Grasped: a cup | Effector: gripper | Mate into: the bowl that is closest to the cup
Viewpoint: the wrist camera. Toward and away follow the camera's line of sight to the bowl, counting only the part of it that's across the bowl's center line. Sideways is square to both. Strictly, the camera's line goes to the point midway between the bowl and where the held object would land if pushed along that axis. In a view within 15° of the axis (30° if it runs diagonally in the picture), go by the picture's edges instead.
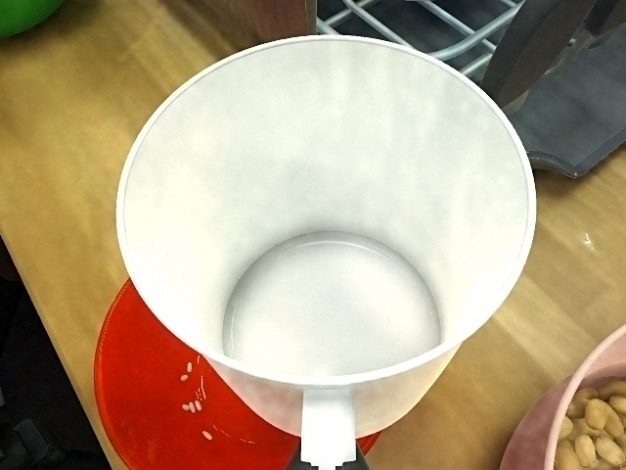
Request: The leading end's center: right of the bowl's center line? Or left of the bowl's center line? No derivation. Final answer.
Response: Right
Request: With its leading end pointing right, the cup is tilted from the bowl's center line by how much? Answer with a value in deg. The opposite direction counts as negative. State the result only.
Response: -1
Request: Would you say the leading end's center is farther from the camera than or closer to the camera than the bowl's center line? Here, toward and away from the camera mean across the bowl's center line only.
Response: Closer
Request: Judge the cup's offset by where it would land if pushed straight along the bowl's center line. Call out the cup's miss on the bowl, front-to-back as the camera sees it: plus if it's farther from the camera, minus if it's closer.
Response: -13.9 mm
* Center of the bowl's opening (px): (247, 345)
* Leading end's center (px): (330, 327)
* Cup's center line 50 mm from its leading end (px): (326, 254)
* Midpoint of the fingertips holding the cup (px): (326, 444)
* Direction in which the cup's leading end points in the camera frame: [0.05, 0.49, 0.87]
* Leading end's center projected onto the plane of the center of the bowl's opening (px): (333, 353)
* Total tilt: 1°
